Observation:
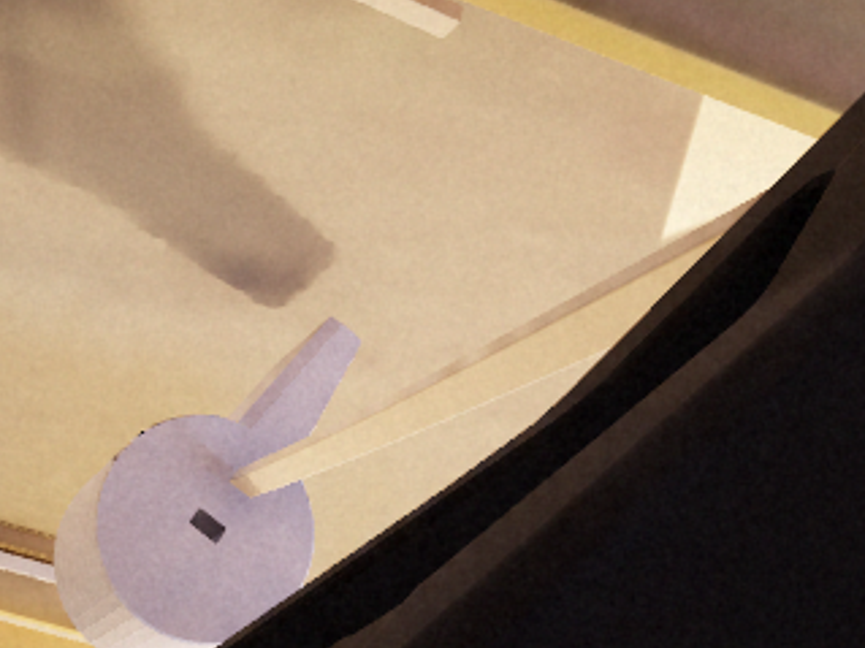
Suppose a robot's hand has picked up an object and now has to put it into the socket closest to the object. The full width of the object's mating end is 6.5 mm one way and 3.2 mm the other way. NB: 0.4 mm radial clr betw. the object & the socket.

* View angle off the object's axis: 12.7 degrees
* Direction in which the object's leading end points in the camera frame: [-0.26, 0.28, 0.92]
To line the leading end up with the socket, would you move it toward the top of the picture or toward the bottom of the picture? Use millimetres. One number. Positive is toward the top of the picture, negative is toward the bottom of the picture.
-9
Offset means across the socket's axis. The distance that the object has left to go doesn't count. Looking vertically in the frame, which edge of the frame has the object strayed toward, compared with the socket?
The top edge
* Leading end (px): [244, 483]
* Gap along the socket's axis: 3 mm
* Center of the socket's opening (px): [208, 525]
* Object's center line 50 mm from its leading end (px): [300, 455]
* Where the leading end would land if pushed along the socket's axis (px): [239, 487]
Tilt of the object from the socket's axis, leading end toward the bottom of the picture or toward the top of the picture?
Up
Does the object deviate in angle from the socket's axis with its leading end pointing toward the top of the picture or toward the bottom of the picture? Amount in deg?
Up, 8.4 degrees
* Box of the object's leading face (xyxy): [228, 468, 260, 498]
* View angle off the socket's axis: 21.4 degrees
